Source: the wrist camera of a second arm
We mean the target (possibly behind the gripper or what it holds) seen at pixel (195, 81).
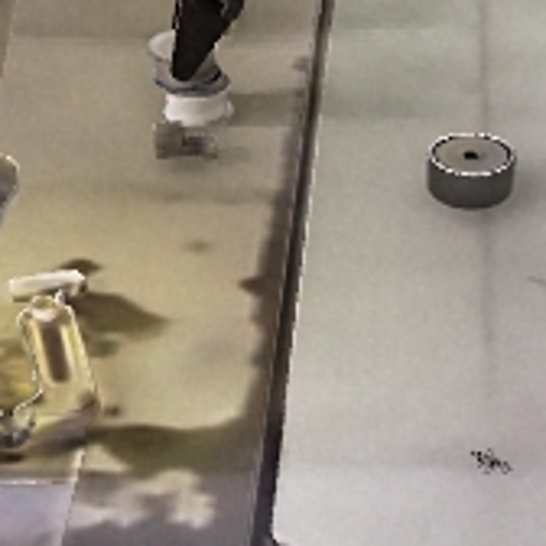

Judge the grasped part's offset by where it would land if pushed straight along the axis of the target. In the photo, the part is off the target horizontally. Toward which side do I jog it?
The right side

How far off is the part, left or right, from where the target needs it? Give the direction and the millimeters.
3.3 mm left

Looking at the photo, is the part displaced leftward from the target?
Yes
